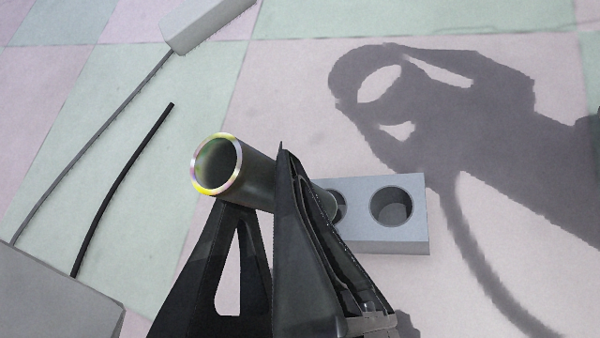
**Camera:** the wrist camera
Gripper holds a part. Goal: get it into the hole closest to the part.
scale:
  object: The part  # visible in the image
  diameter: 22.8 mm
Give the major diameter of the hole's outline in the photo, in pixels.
38
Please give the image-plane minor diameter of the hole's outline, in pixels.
35
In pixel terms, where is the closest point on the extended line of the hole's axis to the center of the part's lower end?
[324, 204]
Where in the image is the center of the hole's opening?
[327, 207]
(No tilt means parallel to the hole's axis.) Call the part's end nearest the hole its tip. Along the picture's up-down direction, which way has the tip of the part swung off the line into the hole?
Upward
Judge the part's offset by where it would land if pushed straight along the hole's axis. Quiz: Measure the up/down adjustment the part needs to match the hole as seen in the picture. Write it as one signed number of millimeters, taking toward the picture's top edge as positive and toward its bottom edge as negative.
+2 mm
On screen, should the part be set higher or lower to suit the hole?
higher
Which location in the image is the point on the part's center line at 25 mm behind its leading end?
[302, 200]
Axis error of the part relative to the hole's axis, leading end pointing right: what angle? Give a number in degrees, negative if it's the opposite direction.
4
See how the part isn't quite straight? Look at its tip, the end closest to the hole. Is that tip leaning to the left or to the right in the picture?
Right
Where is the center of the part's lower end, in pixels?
[319, 208]
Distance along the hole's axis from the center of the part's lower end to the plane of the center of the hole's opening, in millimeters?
7 mm
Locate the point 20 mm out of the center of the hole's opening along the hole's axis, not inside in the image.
[317, 197]
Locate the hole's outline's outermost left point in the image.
[309, 209]
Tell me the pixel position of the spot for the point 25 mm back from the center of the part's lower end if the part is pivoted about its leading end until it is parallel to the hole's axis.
[305, 194]
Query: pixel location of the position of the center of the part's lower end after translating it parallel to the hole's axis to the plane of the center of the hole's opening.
[322, 211]
